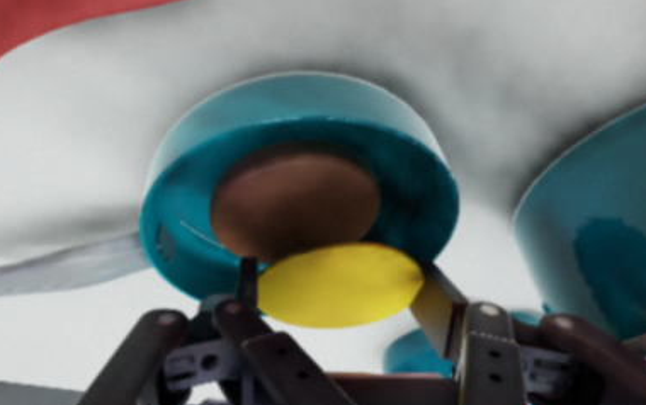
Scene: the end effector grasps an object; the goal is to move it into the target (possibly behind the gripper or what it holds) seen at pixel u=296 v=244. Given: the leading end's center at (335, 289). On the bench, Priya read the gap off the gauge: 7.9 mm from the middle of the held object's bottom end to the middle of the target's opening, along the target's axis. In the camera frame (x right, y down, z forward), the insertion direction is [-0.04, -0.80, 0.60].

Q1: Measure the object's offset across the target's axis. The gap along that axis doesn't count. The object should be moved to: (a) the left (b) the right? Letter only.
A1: a
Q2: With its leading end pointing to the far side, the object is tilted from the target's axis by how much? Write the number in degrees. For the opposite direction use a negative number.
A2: -1
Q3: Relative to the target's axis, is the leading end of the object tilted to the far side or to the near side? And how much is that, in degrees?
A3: near side, 1°
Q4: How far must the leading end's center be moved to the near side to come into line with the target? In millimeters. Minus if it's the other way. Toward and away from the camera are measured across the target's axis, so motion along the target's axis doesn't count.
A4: 22.0
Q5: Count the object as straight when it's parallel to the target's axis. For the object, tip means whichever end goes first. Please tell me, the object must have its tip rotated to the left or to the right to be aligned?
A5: To the left.
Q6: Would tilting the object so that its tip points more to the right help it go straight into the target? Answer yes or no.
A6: no
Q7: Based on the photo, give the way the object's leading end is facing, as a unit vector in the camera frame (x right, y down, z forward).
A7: [0.00, -0.81, 0.58]
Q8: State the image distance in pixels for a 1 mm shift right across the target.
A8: 2.7
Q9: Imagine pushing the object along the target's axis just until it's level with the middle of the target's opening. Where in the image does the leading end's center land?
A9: (332, 272)
